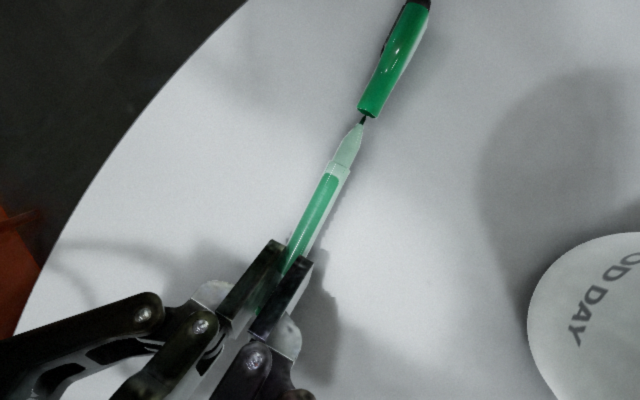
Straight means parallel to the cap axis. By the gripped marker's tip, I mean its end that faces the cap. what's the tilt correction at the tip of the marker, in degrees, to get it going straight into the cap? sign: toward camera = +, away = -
+3°
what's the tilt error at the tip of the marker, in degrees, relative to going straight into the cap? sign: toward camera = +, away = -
-3°
